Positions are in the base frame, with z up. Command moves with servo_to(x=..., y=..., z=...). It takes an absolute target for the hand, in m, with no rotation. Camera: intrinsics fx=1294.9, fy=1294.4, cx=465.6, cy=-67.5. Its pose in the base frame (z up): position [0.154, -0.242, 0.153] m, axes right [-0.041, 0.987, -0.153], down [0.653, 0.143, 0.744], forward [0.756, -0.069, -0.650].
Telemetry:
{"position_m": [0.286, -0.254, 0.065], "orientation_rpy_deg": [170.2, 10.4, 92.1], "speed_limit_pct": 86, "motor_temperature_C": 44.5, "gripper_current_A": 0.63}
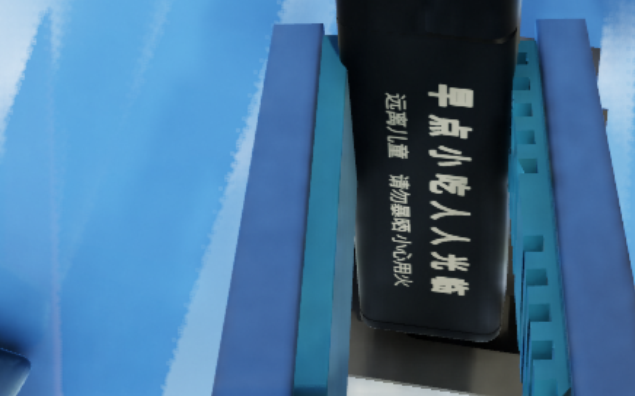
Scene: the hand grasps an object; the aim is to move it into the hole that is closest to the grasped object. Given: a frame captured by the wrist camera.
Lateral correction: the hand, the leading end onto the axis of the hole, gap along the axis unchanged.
servo_to(x=0.286, y=-0.248, z=0.064)
